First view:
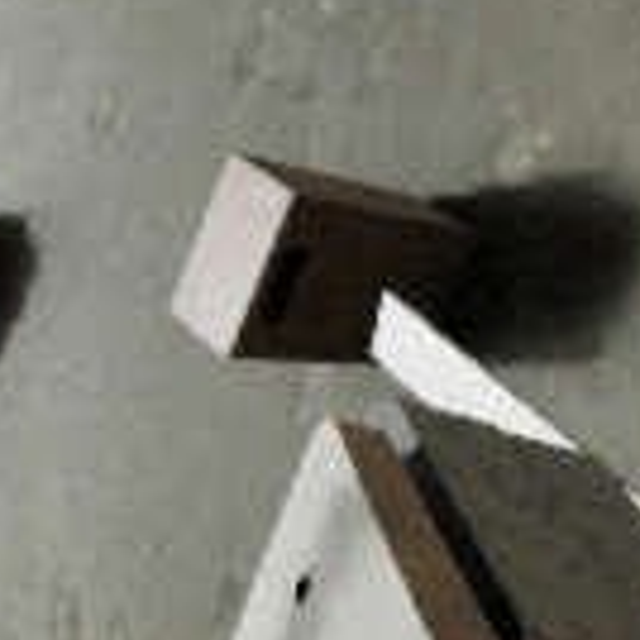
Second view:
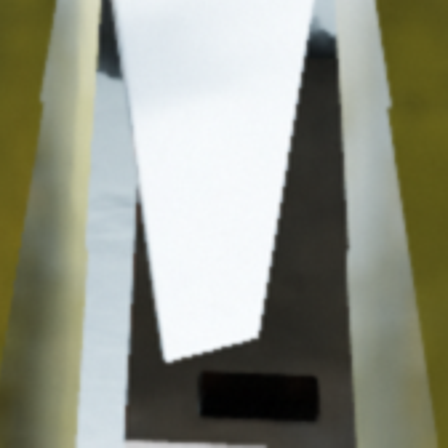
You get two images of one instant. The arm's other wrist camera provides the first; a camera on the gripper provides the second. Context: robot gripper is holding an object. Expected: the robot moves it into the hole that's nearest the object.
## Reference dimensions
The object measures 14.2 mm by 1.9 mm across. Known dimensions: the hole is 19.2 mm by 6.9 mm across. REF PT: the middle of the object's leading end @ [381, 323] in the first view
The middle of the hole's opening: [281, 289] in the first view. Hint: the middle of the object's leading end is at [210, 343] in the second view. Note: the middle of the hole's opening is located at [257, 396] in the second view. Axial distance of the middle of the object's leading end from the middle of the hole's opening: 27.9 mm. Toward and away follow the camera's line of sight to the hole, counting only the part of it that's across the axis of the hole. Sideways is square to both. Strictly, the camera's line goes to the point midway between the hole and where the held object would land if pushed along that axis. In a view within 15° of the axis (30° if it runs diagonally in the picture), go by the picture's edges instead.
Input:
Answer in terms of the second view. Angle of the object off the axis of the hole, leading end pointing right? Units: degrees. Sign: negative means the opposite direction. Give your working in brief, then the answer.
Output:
Leading end at [210, 343]
50 mm back along its center line: [211, 277]
If it were straight, that would be at [200, 227]
The difference has a component of 9.6 px right
At about 8.27 px/mm, that's 9.6 / 8.27 = 1.2 mm
Its rear end leans asin(1.2 / 50) = 1° that way, so its leading end points left
Answer: -1
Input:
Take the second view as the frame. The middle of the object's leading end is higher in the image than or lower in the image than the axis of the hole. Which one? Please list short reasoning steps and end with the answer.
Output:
Leading end at [210, 343], hole at [257, 396]
Gap along the axis ≈ 27.9 mm
Pushed straight in, it lands at [214, 392]
Its miss has a component of 4.3 px up in the image
Scale that way ≈ 6.66 px/mm
Offset = 4.3 / 6.66 = 0.6 mm
Answer: Higher
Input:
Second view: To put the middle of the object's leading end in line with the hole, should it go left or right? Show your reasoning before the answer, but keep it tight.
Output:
Leading end at [210, 343], hole at [257, 396]
Gap along the axis ≈ 27.9 mm
Pushed straight in, it lands at [214, 392]
Its miss has a component of 43.1 px left
Scale that way ≈ 6.33 px/mm
Offset = 43.1 / 6.33 = 6.8 mm
Answer: Right
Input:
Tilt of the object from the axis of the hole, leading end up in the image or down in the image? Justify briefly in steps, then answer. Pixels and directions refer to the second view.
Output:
Leading end at [210, 343]
50 mm back along its center line: [211, 277]
If it were straight, that would be at [200, 227]
The difference has a component of 49.4 px down in the image
At about 8.29 px/mm, that's 49.4 / 8.29 = 6.0 mm
Its rear end leans asin(6.0 / 50) = 7° that way, so its leading end points up in the image
Answer: Up
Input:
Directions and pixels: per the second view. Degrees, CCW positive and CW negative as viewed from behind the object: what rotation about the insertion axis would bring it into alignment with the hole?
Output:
-17°
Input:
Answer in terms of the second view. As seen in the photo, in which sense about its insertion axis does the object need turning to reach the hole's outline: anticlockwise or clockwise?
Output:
clockwise
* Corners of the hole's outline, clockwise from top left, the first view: [287, 246], [310, 250], [277, 330], [253, 329]
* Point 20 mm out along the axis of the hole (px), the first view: [341, 334]
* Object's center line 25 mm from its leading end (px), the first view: [460, 390]
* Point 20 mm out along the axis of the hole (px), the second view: [257, 361]
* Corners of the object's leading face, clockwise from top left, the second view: [161, 349], [255, 323], [259, 337], [164, 362]
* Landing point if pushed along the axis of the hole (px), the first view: [294, 260]
